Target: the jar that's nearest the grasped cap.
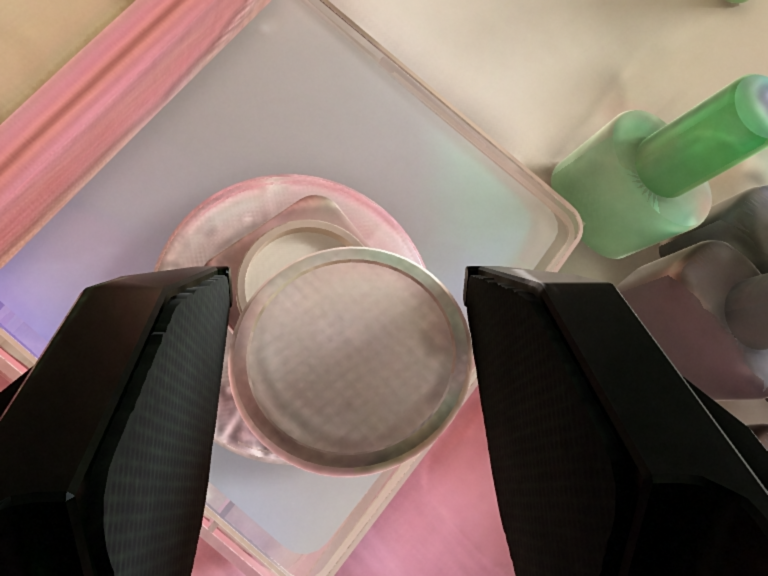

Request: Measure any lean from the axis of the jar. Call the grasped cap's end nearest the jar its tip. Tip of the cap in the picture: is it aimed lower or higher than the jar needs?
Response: lower
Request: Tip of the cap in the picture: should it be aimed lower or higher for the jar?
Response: higher
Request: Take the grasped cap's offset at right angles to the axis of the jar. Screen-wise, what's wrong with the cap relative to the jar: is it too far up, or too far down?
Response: It's too far down on the screen.
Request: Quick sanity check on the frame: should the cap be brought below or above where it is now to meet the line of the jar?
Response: Above
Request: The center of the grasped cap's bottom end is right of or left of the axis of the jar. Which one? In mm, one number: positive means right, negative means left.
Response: 2.4
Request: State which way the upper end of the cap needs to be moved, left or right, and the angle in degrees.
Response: Right, 9 degrees
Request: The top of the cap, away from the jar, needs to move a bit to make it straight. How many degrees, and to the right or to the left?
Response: 9° to the right
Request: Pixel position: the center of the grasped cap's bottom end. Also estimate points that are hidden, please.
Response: (351, 364)
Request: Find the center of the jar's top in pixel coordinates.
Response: (309, 284)
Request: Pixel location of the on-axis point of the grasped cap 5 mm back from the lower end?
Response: (352, 355)
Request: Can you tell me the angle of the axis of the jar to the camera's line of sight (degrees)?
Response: 14 deg
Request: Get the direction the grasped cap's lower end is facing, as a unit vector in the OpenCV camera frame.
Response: [-0.07, 0.34, 0.94]
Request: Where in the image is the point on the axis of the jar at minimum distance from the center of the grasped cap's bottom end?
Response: (335, 239)
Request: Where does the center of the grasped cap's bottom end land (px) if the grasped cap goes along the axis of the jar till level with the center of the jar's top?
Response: (320, 380)
